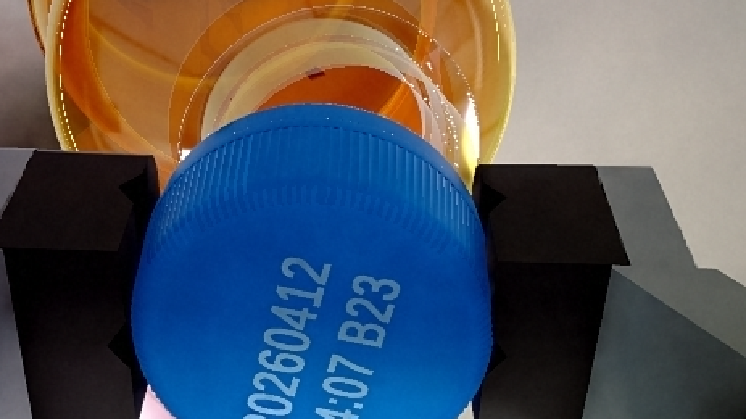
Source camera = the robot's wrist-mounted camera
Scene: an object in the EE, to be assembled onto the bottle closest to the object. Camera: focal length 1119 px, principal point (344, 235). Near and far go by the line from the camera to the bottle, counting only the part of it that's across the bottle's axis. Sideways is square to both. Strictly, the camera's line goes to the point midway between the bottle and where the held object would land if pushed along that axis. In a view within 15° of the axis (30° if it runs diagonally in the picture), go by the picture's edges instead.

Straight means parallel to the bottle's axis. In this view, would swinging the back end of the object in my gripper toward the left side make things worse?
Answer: Yes

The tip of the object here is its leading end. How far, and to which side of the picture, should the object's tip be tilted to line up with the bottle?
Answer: 14° to the left

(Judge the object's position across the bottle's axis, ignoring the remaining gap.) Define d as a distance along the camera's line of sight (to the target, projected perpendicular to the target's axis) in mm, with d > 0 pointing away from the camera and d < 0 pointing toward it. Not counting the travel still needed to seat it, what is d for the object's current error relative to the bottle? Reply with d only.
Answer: -2.2

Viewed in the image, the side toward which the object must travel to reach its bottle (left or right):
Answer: Right

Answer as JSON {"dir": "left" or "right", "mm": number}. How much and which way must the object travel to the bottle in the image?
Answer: {"dir": "right", "mm": 4.9}

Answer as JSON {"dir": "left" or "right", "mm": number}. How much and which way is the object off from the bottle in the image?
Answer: {"dir": "left", "mm": 4.9}
